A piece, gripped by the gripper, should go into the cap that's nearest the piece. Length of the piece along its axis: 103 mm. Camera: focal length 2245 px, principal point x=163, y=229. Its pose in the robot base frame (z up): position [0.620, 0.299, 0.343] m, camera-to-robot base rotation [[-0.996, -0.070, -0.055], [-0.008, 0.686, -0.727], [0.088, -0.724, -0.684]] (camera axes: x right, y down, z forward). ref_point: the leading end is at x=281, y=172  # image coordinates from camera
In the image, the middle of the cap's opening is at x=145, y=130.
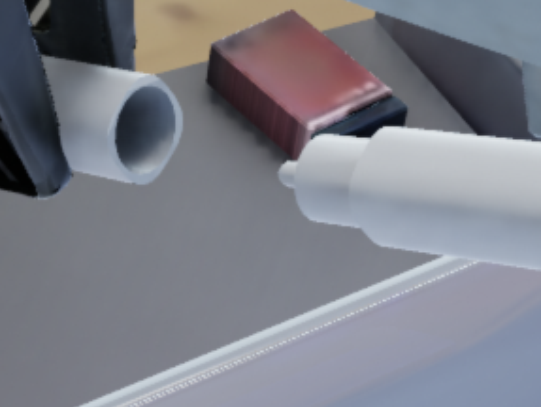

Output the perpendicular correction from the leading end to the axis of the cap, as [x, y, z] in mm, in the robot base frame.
[1.6, 0.2, 2.8]
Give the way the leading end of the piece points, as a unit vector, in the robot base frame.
[0.70, -0.56, -0.44]
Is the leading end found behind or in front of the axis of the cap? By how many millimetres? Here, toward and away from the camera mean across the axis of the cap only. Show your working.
Leading end at x=281, y=172, cap at x=145, y=130
Gap along the axis ≈ 20.0 mm
Pushed straight in, it lands at x=156, y=146
Its miss has a component of 14.3 px away from the viewer
Scale that way ≈ 5.28 px/mm
Offset = 14.3 / 5.28 = 2.7 mm
=> 2.7 mm behind
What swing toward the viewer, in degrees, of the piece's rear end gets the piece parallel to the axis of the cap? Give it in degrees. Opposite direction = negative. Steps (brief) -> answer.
Leading end at x=281, y=172
30 mm back along its center line: x=490, y=200
If it were straight, that would be at x=492, y=216
The difference has a component of 5.0 px toward the viewer
At about 4.88 px/mm, that's 5.0 / 4.88 = 1.0 mm
Its rear end leans asin(1.0 / 30) = 2° that way, so its leading end points away from the viewer
=> -2
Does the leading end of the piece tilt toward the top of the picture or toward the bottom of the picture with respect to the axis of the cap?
down
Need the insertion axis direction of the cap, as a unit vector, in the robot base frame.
[0.72, -0.59, -0.38]
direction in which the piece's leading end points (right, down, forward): [-0.73, -0.12, 0.67]
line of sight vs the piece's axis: 51 degrees
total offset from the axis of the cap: 3.2 mm
